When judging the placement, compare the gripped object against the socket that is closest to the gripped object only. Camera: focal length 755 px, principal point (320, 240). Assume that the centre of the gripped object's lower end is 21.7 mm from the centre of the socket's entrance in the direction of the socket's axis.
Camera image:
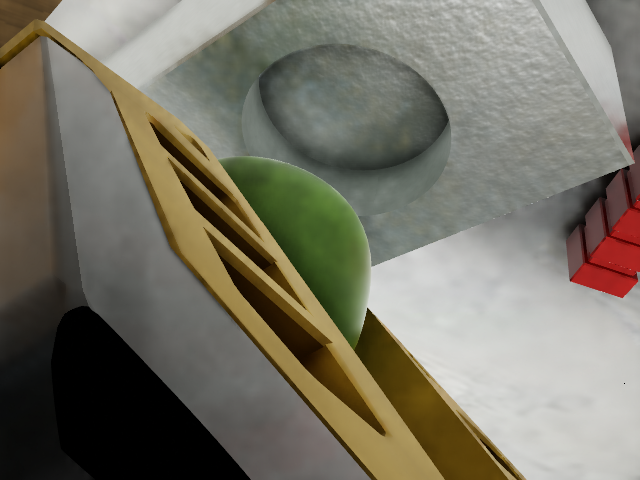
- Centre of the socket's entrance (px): (344, 138)
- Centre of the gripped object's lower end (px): (269, 221)
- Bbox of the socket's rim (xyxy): [241, 44, 451, 216]
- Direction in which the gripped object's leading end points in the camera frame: [0.20, -0.77, 0.61]
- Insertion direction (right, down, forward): [0.16, -0.70, 0.70]
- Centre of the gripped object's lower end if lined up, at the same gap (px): (320, 239)
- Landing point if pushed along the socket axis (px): (300, 121)

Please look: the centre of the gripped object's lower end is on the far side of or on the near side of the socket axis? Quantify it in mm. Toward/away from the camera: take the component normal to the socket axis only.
0.8 mm to the near side

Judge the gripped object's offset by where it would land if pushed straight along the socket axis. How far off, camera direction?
0.8 mm too close to the camera.

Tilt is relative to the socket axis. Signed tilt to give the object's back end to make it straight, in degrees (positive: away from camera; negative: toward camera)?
-7°

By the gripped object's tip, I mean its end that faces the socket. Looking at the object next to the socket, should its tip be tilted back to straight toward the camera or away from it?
Its tip should be tilted back away from the camera.

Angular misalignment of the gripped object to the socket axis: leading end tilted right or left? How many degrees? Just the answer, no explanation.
1° right
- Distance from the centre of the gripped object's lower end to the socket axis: 7.0 mm
